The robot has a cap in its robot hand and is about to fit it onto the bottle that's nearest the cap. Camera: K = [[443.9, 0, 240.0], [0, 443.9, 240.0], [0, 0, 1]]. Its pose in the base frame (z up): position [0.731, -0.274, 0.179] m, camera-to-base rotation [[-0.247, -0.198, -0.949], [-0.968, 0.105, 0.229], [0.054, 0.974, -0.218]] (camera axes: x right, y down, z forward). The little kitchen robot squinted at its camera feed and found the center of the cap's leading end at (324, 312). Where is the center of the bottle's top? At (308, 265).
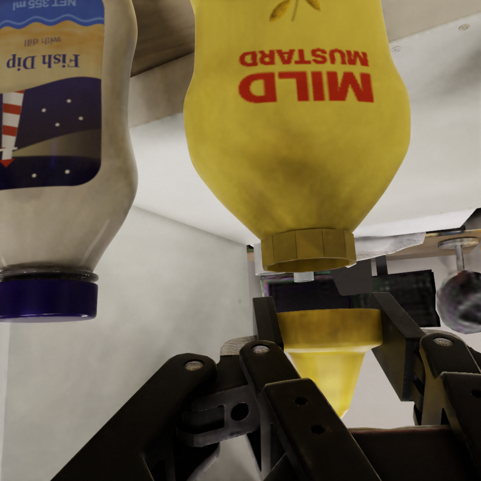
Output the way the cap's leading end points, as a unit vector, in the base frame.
[-0.01, -0.02, -1.00]
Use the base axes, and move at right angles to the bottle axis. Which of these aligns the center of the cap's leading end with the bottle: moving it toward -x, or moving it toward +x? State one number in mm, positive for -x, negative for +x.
-8
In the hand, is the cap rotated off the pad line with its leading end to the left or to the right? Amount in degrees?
0 deg
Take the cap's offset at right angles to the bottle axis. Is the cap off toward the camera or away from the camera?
away from the camera
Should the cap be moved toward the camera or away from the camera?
toward the camera
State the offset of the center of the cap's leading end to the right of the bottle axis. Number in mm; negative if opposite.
4
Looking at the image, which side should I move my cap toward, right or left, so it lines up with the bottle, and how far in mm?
Left, 4 mm
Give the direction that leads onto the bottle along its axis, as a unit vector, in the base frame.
[0.00, 0.00, -1.00]
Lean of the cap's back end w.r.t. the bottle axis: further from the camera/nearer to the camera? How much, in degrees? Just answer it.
0 deg
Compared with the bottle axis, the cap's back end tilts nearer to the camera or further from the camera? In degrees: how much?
0 deg
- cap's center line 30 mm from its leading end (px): (330, 401)
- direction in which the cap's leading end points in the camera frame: [-0.03, -0.97, 0.22]
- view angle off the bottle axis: 81 deg
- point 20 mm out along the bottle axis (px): (313, 324)
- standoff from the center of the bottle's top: 16 mm
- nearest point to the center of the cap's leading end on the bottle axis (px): (312, 312)
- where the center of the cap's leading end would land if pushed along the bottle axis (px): (319, 268)
